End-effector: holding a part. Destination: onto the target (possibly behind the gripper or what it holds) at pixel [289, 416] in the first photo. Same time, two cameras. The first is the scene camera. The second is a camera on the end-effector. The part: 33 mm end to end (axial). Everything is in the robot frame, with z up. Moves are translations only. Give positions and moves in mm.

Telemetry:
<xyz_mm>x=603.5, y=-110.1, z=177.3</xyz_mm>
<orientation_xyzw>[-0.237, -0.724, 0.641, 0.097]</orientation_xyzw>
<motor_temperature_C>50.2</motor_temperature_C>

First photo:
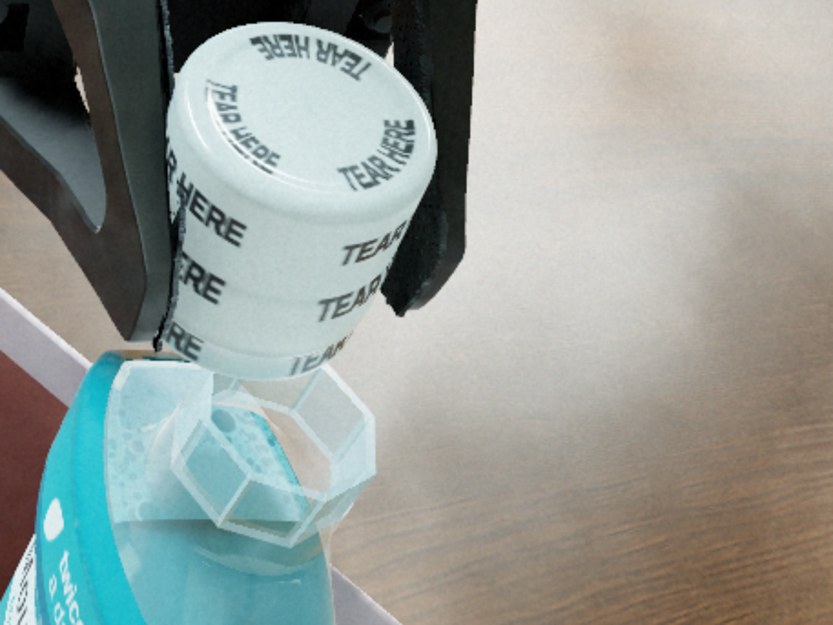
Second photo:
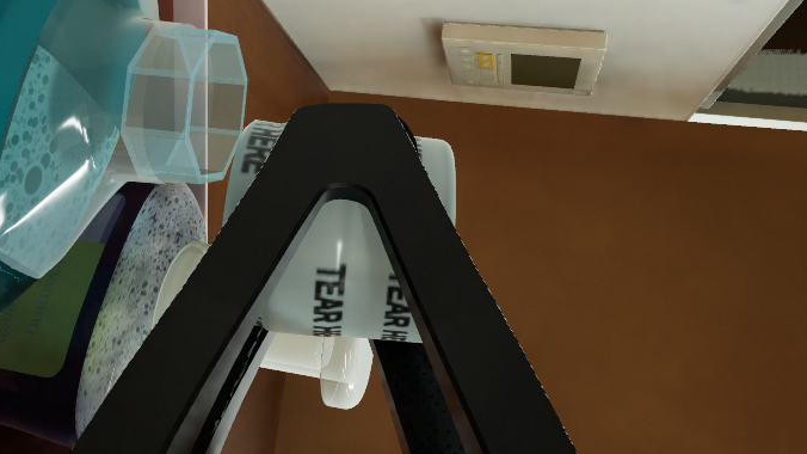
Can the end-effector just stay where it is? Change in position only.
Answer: x=0.0, y=0.0, z=0.0
